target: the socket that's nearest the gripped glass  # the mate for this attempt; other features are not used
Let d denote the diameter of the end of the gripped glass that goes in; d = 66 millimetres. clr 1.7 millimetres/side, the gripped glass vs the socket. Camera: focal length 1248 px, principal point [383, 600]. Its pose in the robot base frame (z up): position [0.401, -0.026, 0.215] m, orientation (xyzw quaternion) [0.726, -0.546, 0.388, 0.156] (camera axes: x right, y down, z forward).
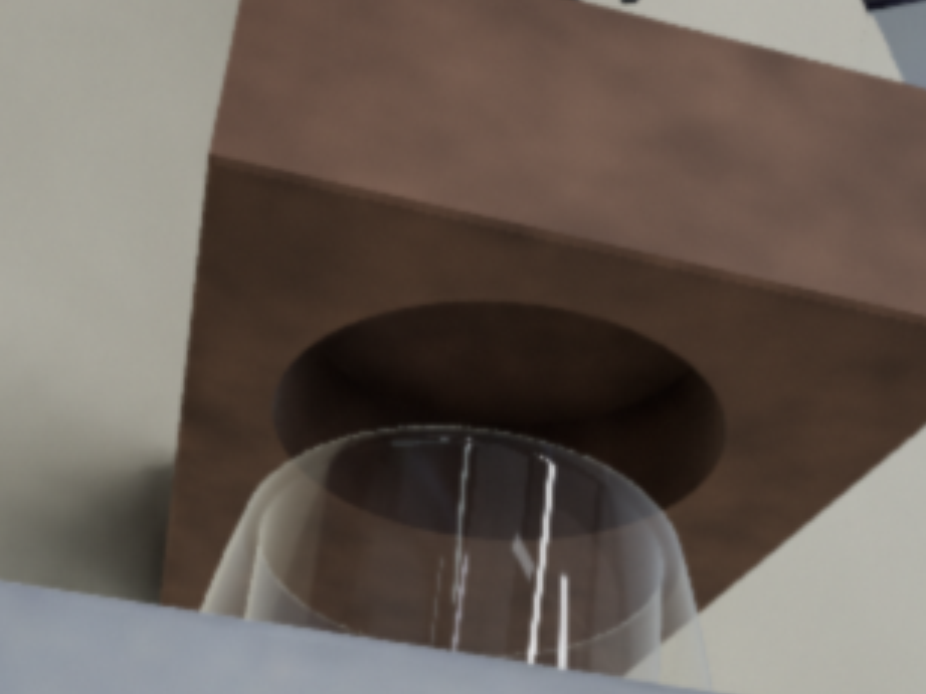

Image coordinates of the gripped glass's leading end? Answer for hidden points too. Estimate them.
[458, 557]

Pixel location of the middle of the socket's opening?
[494, 439]

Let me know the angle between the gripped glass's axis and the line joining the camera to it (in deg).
58.3°

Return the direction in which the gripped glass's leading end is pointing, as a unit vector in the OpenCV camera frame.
[0.12, -0.86, 0.49]

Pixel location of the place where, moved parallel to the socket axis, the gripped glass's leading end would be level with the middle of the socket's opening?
[474, 375]

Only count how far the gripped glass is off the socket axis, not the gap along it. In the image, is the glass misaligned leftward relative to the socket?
Yes

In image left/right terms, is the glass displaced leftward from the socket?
Yes

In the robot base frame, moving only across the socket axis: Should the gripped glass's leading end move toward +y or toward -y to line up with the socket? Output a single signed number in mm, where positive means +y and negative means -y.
-16

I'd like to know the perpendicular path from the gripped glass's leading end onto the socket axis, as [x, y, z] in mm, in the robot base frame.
[0.0, -15.6, -8.5]

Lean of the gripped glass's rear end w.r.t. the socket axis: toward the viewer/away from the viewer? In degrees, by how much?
toward, 6.3°

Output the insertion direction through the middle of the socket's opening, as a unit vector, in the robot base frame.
[1.00, 0.00, 0.00]

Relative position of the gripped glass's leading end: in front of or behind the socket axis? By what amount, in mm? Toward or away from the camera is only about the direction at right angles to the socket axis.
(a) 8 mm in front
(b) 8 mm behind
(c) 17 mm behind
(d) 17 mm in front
d
